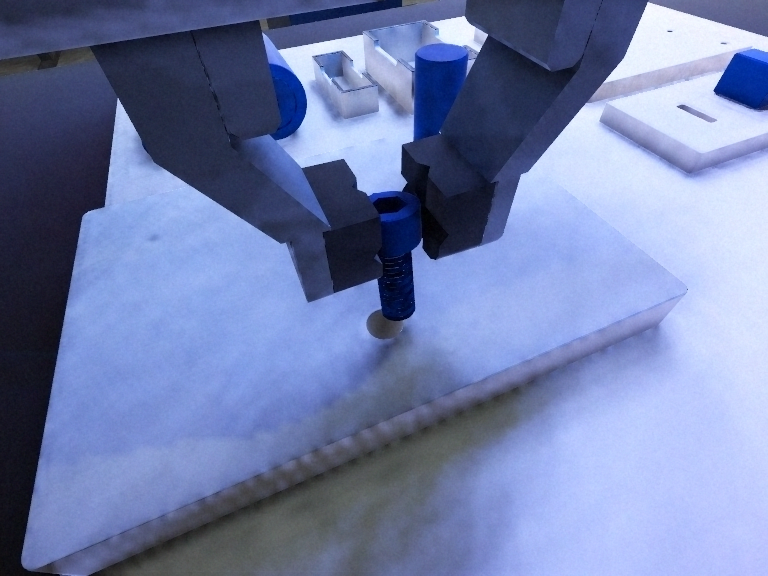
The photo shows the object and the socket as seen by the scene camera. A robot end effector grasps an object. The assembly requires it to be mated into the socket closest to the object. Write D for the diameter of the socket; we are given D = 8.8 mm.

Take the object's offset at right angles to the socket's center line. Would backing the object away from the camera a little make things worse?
Yes
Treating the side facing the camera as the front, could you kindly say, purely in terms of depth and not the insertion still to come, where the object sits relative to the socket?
Behind it
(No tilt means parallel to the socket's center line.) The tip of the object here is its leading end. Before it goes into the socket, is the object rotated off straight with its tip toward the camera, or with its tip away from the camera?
It's rotated with its tip toward the camera.
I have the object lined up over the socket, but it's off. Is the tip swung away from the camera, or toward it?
Toward the camera.
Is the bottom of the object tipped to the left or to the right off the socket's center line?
Right
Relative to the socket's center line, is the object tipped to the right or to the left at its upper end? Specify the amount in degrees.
Left, 3°
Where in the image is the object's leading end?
x=398, y=310
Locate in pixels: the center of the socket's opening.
x=384, y=323
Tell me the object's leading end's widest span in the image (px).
34 px
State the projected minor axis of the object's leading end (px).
23 px
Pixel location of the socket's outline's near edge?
x=385, y=338
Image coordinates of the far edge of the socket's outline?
x=384, y=308
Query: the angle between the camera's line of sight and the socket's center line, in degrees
35°
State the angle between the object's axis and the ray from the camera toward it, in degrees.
47°
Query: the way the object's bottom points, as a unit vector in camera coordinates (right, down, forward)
[0.10, 0.76, 0.64]
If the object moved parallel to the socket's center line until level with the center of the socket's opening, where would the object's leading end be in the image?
x=398, y=319
